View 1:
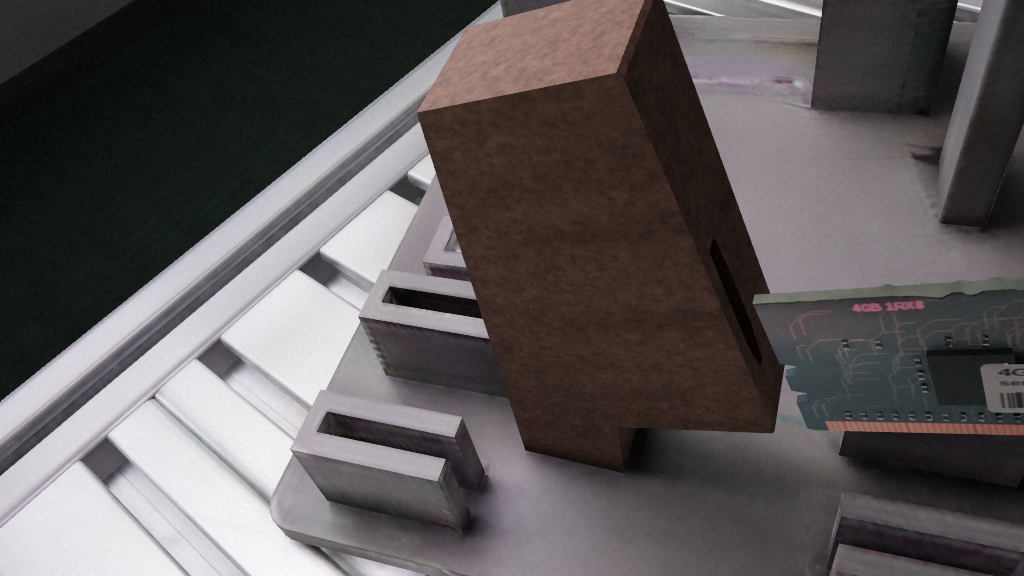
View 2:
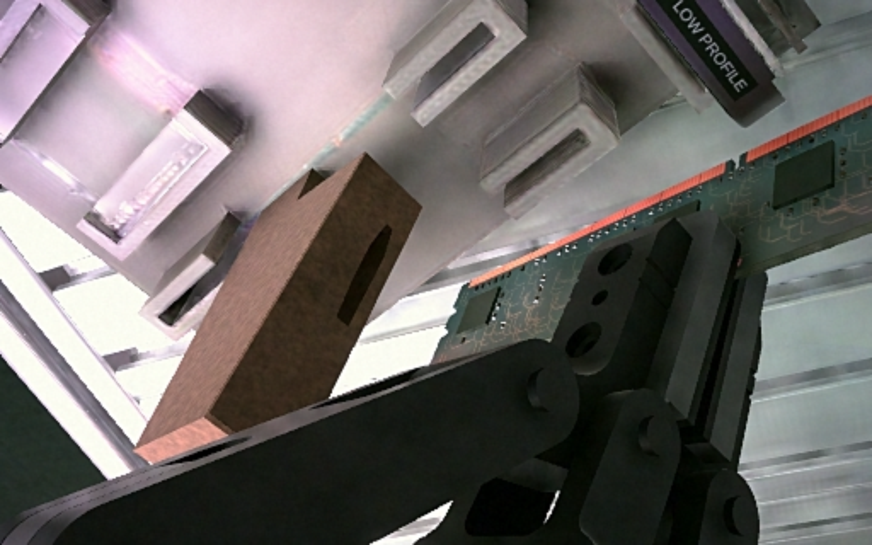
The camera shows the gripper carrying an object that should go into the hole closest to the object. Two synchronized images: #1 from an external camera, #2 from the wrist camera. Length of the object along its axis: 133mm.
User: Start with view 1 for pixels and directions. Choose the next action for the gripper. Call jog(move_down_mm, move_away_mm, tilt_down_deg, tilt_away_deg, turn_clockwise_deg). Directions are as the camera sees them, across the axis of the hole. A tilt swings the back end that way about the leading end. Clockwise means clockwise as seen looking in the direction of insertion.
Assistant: jog(-9.5, 18.9, 1, 1, 0)
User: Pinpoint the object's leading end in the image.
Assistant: [783, 367]
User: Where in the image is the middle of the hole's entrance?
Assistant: [738, 306]
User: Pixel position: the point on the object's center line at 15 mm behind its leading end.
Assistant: [897, 365]
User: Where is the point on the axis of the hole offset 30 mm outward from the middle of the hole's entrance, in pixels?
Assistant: [936, 299]
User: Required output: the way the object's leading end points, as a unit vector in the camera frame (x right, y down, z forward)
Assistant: [-0.84, 0.07, 0.54]
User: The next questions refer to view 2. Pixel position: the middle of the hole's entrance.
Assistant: [366, 271]
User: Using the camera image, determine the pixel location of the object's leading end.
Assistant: [444, 334]
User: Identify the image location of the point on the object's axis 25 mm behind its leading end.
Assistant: [524, 301]
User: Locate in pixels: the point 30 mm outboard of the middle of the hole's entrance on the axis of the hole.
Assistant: [453, 222]
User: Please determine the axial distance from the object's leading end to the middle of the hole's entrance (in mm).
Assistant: 11.8
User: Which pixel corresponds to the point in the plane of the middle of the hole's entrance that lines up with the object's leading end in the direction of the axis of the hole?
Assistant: [410, 348]
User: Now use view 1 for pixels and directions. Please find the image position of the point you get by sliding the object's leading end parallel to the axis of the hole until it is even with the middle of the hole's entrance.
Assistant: [702, 367]
